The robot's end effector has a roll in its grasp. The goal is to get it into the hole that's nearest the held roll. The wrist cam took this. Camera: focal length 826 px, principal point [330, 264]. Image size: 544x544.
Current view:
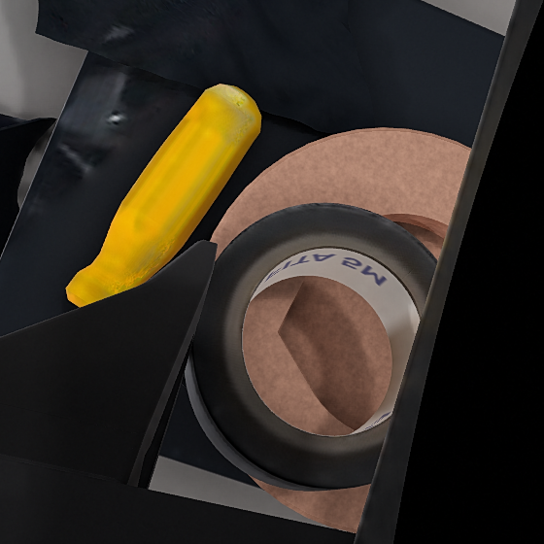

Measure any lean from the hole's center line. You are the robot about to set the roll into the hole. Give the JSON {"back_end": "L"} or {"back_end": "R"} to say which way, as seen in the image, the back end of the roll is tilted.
{"back_end": "R"}
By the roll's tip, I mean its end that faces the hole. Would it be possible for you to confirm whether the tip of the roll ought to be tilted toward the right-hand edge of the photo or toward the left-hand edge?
It ought to be tilted toward the right-hand edge.
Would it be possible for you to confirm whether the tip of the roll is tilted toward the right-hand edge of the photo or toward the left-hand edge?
It is tilted toward the left-hand edge.
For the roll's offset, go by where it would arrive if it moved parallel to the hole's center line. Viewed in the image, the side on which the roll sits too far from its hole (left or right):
Left
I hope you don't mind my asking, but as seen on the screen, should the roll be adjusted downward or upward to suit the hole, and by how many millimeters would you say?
Upward, 7 mm
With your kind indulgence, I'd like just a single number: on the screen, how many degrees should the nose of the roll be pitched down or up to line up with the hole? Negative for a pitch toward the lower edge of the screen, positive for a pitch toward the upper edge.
+9°
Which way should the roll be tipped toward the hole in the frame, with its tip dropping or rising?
rising
